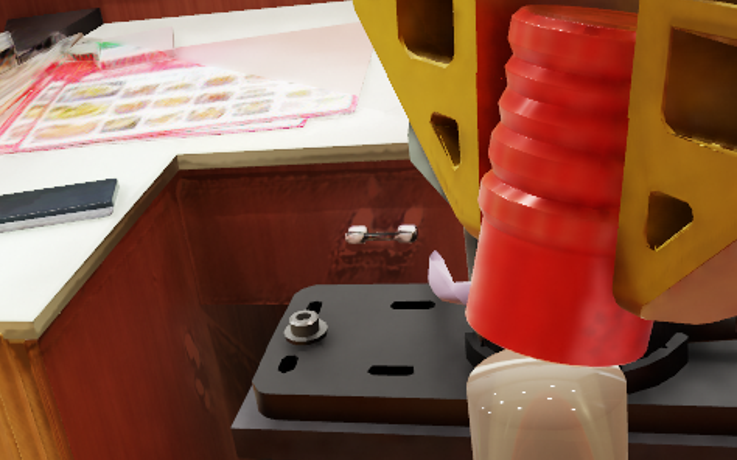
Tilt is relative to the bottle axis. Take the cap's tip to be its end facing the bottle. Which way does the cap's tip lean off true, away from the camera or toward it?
Toward
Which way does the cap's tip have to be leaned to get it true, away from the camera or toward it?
Away
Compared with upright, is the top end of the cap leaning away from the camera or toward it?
away
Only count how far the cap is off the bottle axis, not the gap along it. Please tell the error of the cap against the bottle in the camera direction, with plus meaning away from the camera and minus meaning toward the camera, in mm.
+1.3 mm
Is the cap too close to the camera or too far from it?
Too far
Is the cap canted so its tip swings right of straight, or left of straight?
Left
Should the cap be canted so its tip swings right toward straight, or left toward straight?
Right
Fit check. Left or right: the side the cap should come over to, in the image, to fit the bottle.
Left
